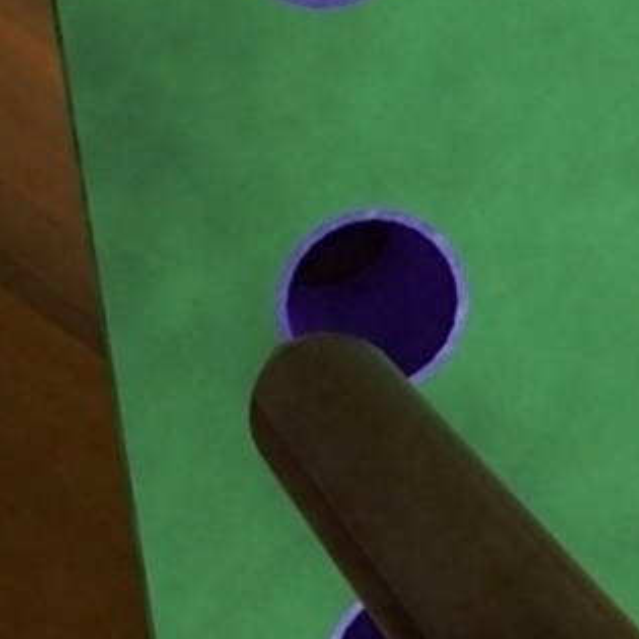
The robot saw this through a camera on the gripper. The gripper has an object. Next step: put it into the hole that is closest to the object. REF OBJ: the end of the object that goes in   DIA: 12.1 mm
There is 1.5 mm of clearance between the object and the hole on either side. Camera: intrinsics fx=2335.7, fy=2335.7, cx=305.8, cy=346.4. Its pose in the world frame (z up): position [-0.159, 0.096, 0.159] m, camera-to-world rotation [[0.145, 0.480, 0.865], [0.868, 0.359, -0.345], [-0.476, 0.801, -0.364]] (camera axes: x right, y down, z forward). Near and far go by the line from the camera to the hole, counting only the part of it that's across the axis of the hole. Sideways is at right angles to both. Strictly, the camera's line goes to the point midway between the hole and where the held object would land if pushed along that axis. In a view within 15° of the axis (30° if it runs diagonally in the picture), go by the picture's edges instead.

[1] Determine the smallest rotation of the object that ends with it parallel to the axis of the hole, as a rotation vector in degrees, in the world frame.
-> [5, 0, 7]
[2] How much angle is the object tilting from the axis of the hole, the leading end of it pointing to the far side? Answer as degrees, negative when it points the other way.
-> -6
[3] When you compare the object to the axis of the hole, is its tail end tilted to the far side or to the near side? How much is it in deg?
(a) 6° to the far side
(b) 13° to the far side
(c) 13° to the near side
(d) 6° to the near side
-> a
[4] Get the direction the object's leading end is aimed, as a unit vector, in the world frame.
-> [0.61, -0.65, -0.46]
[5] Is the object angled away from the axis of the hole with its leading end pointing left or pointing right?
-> left
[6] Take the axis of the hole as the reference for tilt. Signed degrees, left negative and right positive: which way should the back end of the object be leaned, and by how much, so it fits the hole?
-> -6°
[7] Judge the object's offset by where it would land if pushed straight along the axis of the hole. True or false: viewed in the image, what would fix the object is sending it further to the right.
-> True
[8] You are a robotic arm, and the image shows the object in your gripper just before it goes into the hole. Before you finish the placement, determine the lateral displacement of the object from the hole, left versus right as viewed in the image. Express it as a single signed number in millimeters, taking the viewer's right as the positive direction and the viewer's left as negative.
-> -9 mm
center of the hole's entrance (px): x=372, y=303
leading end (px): x=286, y=358
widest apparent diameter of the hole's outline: 174 px
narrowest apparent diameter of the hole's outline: 165 px
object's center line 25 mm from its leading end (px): x=374, y=469
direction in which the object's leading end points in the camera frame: [-0.26, -0.31, 0.92]
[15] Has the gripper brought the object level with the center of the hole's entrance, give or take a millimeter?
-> no
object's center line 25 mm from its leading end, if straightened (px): x=326, y=455
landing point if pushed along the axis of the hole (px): x=265, y=308
